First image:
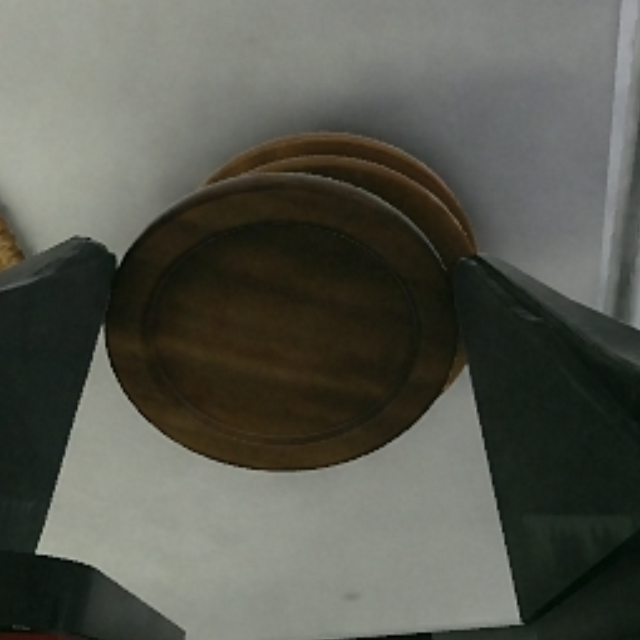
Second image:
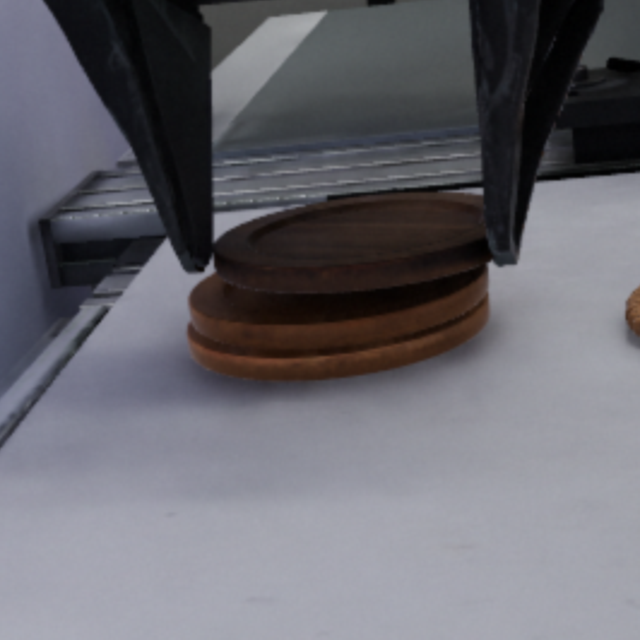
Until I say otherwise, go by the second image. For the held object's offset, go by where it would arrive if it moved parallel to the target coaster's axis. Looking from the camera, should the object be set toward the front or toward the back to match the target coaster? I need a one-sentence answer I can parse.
It should be set toward the back.
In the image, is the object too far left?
No
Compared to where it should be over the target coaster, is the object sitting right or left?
right
